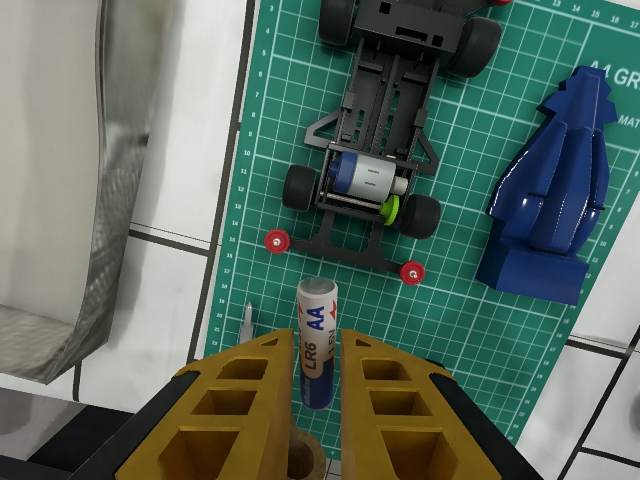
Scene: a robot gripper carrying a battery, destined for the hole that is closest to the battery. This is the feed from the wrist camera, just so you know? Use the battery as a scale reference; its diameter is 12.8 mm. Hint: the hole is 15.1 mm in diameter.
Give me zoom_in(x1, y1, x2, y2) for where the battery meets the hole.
zoom_in(140, 190, 430, 480)
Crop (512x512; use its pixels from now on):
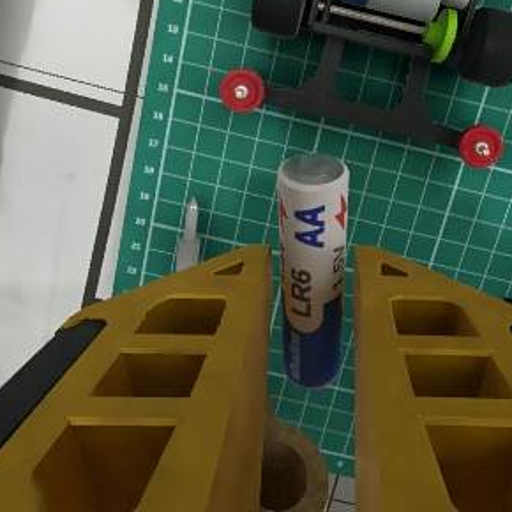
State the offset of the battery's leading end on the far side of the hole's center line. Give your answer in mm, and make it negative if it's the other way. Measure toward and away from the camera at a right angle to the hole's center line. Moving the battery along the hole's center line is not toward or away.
1
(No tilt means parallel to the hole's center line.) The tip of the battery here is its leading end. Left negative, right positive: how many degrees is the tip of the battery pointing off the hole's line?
10°
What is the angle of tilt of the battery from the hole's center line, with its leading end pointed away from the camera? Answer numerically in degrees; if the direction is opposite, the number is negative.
11
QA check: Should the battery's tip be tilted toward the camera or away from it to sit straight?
The tip should be tilted 11° toward the camera.
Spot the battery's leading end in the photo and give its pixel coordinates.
[311, 364]
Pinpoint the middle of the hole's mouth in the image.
[276, 473]
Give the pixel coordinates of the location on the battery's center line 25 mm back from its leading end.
[312, 274]
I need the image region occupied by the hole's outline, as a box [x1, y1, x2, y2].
[243, 441, 307, 511]
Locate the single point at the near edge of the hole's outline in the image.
[266, 509]
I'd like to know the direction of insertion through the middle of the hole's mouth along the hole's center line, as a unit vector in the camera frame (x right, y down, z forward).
[-0.22, 0.95, 0.20]
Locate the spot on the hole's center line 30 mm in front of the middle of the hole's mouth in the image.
[303, 365]
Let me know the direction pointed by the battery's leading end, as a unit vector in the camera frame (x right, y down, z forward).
[-0.01, 0.93, 0.36]
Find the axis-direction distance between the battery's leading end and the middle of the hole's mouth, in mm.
31
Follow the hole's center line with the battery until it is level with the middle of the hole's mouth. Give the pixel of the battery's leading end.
[283, 473]
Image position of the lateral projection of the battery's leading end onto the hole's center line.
[304, 363]
